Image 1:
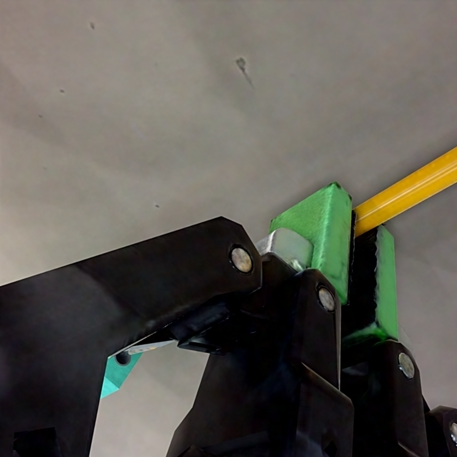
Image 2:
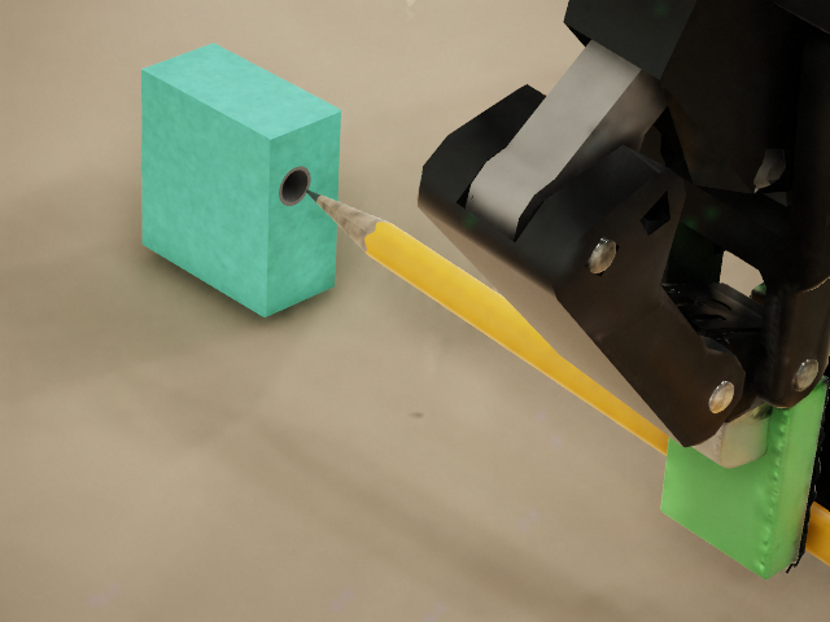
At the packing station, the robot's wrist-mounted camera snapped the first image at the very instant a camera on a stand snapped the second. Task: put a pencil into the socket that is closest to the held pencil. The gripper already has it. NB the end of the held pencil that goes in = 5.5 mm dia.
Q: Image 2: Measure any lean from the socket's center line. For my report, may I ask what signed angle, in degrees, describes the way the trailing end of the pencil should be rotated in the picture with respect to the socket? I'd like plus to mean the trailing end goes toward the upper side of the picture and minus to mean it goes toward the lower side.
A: +4°

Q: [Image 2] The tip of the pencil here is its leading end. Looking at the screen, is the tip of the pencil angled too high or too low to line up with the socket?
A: Too high

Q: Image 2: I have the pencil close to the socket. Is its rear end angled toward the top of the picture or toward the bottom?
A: Bottom
